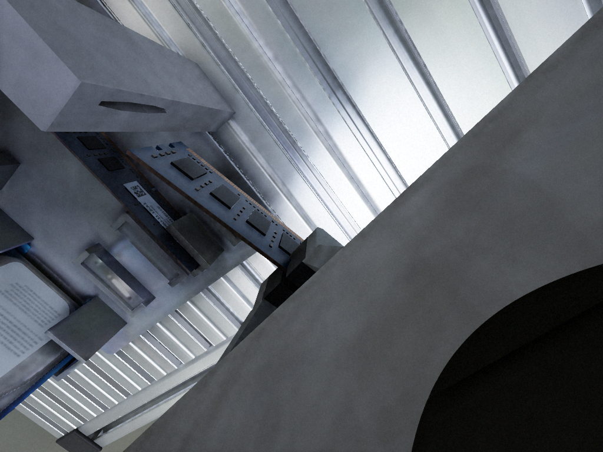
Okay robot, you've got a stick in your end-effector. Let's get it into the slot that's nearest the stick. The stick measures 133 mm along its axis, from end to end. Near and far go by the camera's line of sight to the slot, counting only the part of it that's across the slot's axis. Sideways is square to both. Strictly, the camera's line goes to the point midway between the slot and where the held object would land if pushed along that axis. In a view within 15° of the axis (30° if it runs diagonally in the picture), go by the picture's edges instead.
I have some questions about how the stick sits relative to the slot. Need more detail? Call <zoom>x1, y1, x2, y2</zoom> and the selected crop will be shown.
<zoom>0, 0, 370, 370</zoom>
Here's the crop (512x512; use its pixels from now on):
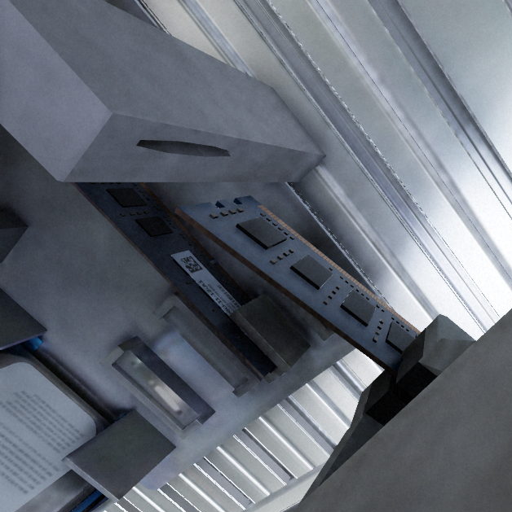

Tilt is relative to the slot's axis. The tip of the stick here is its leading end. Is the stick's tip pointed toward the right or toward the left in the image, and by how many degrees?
Toward the left, 11°

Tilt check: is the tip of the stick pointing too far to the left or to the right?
left

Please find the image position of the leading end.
(218, 202)

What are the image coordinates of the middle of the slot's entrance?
(193, 149)

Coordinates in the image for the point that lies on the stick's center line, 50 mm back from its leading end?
(379, 327)

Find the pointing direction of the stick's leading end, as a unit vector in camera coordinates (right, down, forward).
[-0.76, -0.62, -0.21]

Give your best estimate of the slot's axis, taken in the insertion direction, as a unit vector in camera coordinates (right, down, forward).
[-0.62, -0.76, -0.21]

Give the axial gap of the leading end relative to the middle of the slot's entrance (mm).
12.1 mm

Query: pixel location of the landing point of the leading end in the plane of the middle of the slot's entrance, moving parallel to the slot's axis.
(180, 160)

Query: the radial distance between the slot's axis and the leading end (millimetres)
3.9 mm
